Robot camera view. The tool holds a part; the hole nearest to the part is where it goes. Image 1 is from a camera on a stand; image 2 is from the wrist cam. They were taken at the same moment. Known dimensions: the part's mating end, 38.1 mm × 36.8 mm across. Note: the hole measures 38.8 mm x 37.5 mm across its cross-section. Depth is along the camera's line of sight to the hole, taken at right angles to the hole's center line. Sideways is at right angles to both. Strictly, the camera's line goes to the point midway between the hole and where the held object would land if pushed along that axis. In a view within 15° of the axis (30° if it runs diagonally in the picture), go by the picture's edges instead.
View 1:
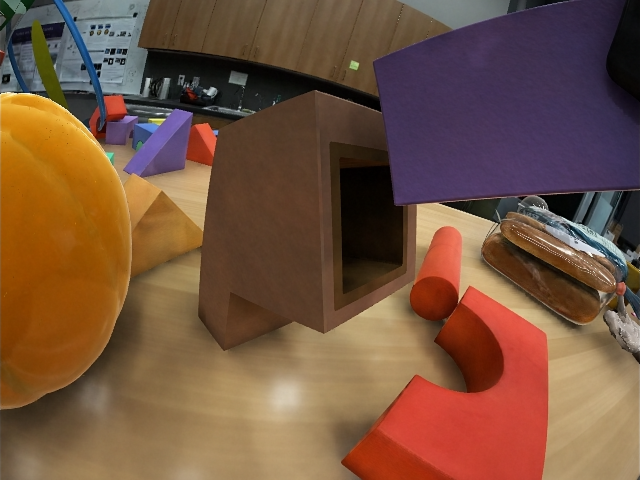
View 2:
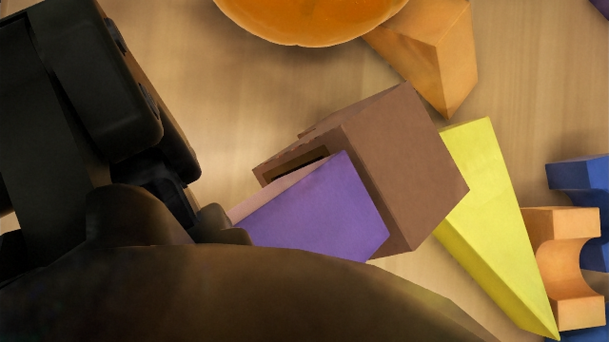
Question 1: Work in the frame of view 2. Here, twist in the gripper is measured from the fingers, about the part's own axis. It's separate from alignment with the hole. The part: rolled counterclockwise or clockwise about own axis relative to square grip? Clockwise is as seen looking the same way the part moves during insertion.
counterclockwise
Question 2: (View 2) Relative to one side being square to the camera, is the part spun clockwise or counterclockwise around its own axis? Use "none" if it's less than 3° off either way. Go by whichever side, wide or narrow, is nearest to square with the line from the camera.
clockwise
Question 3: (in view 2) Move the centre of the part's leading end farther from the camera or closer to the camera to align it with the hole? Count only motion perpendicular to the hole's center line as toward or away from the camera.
farther
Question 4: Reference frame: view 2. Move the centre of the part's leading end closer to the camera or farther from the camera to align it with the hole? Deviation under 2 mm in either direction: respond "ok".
farther
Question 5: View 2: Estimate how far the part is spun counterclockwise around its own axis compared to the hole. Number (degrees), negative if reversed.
-1
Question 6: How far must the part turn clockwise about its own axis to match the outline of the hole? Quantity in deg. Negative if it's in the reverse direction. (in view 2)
-1
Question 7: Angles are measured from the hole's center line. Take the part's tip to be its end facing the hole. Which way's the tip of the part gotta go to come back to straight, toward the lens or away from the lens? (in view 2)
Toward
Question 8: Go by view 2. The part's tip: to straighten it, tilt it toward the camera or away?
Toward, by 7°.
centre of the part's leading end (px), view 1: (415, 139)
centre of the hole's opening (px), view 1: (377, 221)
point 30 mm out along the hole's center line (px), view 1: (468, 228)
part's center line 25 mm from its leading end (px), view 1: (499, 122)
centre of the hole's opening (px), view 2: (316, 204)
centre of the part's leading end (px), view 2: (331, 205)
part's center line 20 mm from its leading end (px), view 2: (303, 229)
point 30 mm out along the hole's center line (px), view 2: (271, 239)
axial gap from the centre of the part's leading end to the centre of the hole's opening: 14.8 mm
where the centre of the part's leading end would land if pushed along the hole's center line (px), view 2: (352, 188)
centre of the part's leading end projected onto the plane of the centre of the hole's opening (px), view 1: (373, 143)
